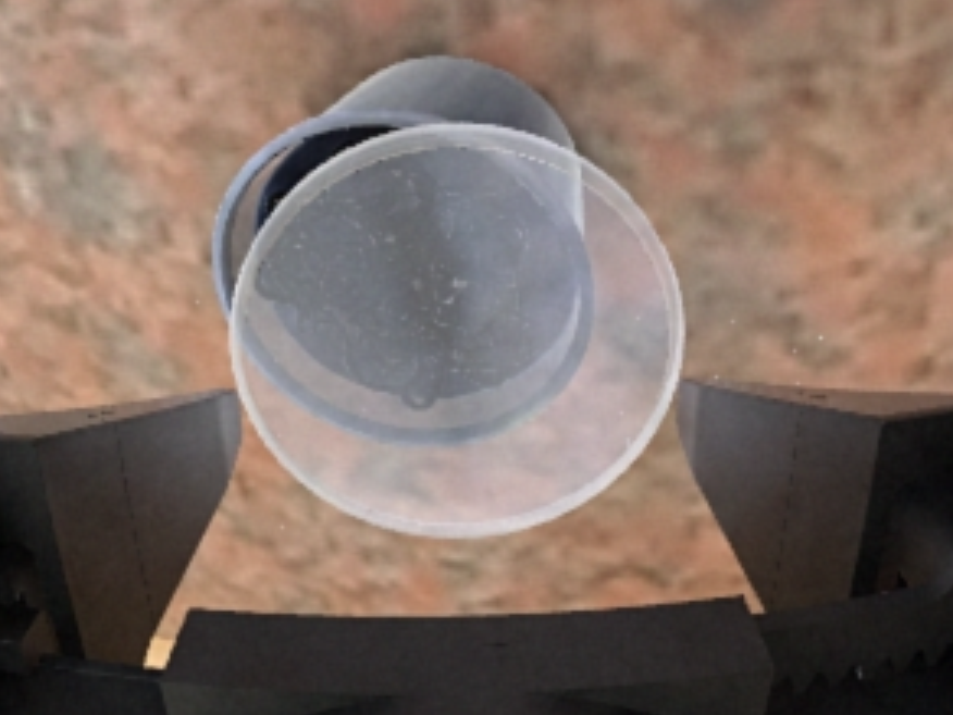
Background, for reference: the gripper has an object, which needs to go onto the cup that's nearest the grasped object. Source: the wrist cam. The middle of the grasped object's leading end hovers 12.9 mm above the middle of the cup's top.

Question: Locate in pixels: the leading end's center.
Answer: (456, 342)

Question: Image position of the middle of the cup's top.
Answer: (393, 299)

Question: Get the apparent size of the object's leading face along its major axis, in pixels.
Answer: 442 px

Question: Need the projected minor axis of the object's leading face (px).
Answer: 398 px

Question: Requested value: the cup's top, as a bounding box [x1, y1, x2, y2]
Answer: [210, 114, 592, 450]

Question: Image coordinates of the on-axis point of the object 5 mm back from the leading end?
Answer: (456, 354)

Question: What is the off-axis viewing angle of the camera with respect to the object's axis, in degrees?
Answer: 24.9 degrees

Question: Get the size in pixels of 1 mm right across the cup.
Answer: 5.1

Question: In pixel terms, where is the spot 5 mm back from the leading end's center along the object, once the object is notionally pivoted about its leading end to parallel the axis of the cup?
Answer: (451, 358)

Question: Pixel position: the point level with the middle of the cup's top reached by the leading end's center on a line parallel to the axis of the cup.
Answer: (469, 305)

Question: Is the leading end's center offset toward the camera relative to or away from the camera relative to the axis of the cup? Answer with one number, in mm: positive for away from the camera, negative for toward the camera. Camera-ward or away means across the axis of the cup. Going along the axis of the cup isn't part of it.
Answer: -5.6

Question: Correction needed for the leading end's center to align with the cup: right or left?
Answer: left

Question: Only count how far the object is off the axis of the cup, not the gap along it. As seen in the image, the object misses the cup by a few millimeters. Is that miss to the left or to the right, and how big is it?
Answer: To the right, 14.2 mm

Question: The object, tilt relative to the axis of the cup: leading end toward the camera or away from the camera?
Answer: away

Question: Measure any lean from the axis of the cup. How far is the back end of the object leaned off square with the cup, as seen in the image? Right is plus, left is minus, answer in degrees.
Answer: 6.9°

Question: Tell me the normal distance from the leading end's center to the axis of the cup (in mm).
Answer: 15.3 mm

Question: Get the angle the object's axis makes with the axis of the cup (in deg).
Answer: 14.9 degrees
